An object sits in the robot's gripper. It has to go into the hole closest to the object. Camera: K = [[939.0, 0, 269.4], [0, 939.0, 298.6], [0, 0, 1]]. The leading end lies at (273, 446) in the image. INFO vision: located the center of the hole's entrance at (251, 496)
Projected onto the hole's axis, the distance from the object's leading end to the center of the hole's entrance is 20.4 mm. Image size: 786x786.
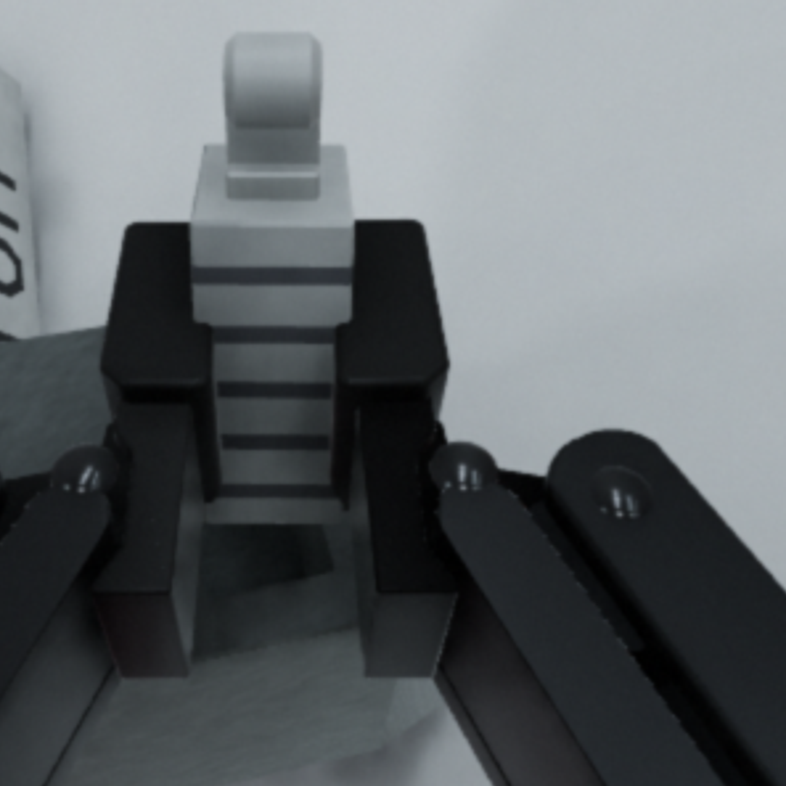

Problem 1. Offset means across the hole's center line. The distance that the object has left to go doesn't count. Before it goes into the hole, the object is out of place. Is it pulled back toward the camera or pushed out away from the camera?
Pulled back
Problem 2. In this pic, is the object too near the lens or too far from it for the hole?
Too near
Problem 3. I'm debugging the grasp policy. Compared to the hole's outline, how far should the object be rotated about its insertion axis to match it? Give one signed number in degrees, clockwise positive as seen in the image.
-13.2°
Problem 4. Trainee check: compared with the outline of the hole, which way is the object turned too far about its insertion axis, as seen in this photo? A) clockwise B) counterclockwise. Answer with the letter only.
A
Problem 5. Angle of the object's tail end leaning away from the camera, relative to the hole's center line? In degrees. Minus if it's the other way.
13.9
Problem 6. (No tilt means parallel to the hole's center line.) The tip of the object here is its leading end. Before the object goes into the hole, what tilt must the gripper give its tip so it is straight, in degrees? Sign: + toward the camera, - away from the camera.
-13.9°
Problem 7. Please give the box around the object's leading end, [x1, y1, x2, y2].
[202, 380, 342, 526]
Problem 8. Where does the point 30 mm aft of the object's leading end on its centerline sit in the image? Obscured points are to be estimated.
(273, 156)
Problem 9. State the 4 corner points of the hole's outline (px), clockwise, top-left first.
(175, 430), (289, 409), (335, 571), (206, 598)
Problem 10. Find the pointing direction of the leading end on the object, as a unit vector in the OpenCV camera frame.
[0.00, 0.83, 0.55]
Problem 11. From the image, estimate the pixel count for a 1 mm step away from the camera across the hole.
7.6
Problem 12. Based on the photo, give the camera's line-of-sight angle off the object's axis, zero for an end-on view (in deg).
47.6°
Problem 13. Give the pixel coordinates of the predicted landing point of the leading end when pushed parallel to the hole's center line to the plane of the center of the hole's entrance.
(274, 550)
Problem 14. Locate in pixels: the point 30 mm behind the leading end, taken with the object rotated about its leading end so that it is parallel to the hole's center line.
(272, 210)
